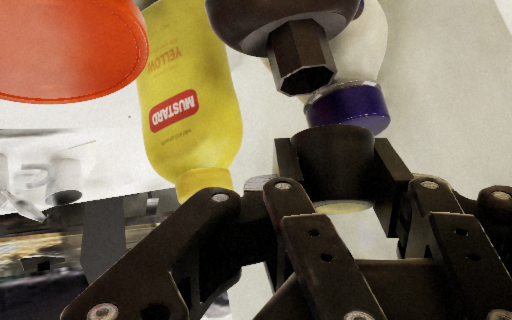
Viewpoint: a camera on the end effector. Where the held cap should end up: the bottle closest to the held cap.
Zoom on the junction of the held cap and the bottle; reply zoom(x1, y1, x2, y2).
zoom(170, 0, 470, 300)
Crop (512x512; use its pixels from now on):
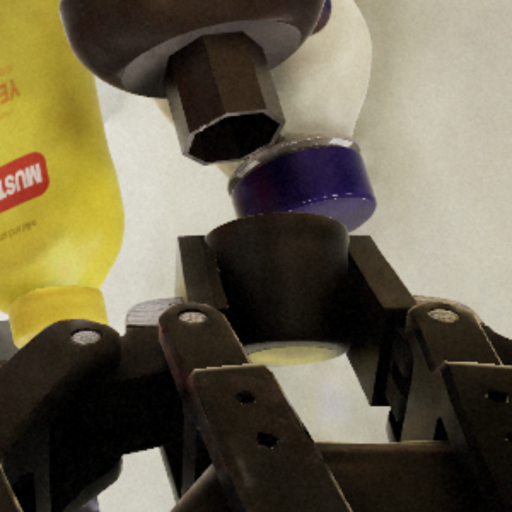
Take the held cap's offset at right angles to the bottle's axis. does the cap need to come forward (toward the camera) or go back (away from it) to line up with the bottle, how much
back, 8 mm
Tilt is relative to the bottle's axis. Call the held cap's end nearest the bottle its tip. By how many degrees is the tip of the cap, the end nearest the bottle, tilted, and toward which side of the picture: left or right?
12° to the right
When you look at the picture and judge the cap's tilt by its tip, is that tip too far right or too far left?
The tip is too far right.
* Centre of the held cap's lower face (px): [274, 238]
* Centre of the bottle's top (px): [233, 138]
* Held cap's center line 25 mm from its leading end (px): [282, 348]
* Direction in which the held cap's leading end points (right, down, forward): [-0.01, -0.95, 0.31]
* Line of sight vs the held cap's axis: 70°
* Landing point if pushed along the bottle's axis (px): [239, 120]
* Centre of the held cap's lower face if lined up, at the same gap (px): [266, 253]
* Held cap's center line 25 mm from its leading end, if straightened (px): [305, 345]
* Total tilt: 12°
